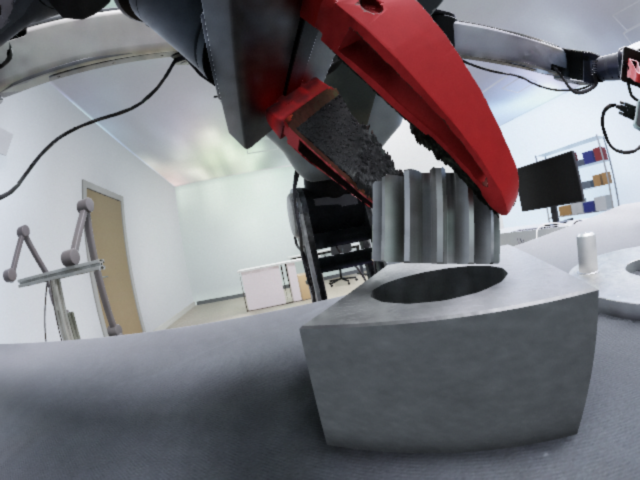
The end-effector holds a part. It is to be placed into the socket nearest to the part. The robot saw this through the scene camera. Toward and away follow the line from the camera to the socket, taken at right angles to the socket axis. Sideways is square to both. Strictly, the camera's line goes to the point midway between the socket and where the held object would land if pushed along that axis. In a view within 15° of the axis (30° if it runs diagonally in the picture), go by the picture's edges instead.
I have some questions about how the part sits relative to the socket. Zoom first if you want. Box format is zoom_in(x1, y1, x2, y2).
zoom_in(280, 100, 540, 360)
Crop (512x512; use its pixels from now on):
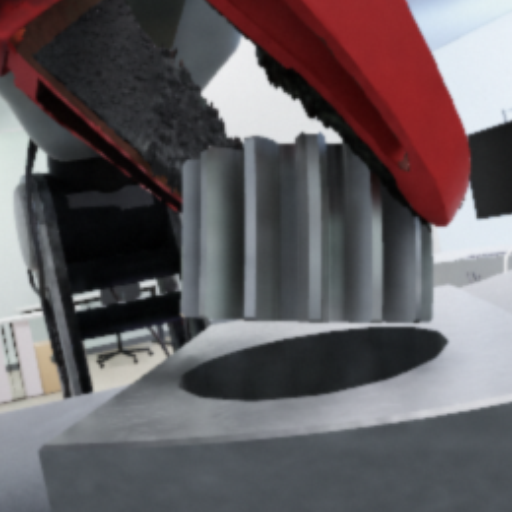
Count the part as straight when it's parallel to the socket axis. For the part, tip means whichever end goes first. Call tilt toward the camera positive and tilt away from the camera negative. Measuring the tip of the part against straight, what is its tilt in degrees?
+7°
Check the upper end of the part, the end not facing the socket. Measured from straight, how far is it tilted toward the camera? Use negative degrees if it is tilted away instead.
-7°
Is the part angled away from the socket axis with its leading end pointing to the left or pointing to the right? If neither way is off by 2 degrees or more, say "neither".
Left
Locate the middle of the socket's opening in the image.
[312, 357]
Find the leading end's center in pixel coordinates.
[306, 319]
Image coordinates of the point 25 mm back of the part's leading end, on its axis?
[305, 170]
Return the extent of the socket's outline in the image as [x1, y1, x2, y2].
[179, 326, 448, 400]
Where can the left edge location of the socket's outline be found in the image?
[181, 376]
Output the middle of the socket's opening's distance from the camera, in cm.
9.5 cm
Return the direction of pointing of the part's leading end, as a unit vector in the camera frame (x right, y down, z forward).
[-0.03, 1.00, -0.05]
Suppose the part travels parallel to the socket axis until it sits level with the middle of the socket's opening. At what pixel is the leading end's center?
[311, 358]
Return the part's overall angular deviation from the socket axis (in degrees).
13 degrees
